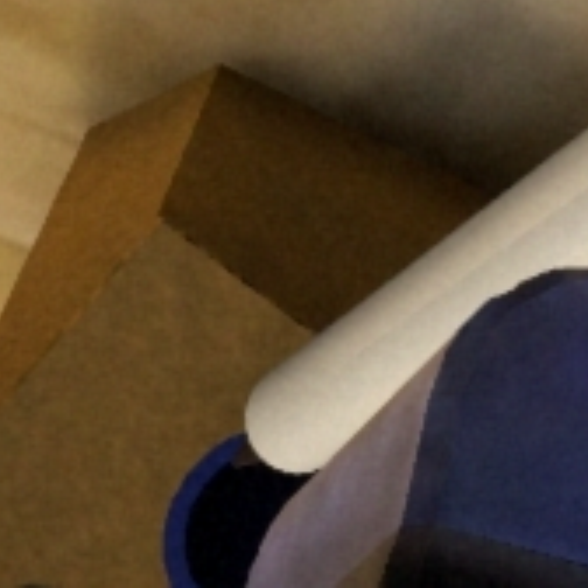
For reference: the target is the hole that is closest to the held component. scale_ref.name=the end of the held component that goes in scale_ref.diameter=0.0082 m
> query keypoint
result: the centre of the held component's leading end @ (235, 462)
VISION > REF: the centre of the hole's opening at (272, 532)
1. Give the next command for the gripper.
Swing the held component's tail end 12 deg left and 13 deg down in the image, pivoting on its leading end. Shift the held component 3.6 mm right and 5.6 mm down in the image. Then guide it straight in.
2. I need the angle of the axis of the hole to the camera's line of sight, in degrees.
6 deg
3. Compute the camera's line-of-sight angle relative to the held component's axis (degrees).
20 deg
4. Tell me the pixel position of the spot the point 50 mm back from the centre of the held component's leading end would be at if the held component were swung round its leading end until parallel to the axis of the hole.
(294, 479)
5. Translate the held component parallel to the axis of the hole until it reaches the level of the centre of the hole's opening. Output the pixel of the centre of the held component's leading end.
(232, 461)
